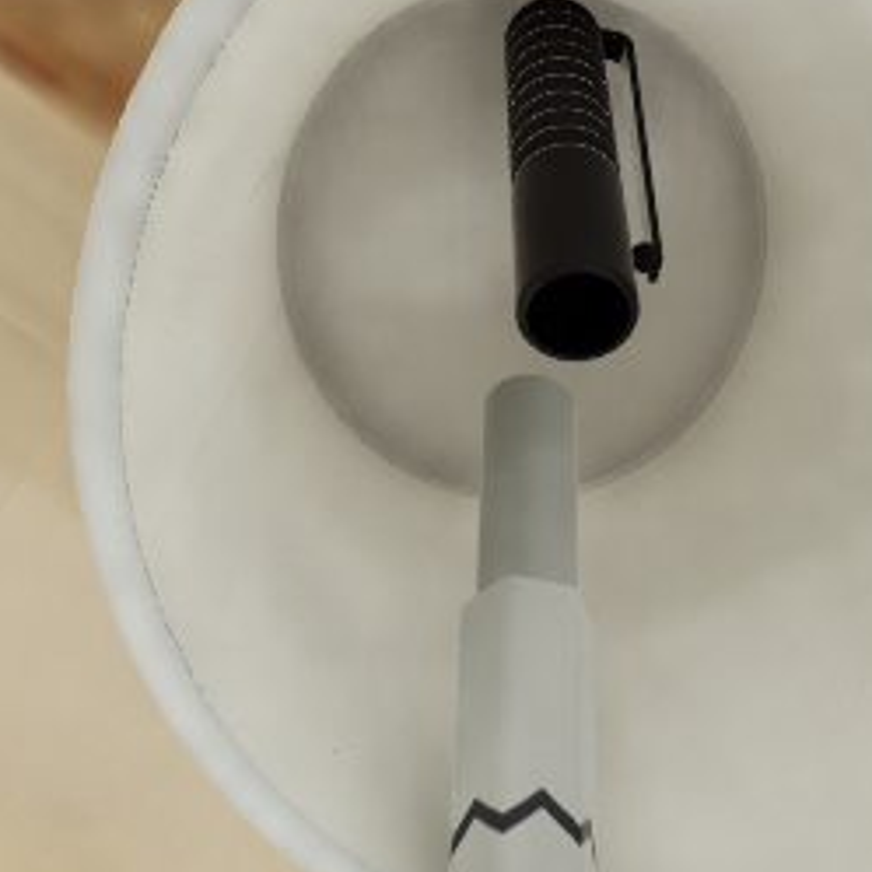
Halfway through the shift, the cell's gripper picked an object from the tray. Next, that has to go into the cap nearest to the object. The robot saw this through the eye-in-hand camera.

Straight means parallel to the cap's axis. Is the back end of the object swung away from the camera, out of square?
No
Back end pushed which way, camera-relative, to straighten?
Away from the camera.
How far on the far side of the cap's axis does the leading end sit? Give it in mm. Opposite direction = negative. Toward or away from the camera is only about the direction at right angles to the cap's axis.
+1.2
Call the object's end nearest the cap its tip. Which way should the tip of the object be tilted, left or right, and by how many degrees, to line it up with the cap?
Left, 3 degrees
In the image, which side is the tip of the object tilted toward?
Right
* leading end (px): [529, 411]
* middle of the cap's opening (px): [578, 315]
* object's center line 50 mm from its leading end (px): [524, 846]
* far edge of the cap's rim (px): [580, 355]
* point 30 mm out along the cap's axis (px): [599, 547]
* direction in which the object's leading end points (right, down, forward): [-0.01, -0.81, 0.59]
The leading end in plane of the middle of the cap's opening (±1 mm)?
no
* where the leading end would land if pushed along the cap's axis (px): [524, 329]
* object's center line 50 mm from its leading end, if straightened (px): [559, 868]
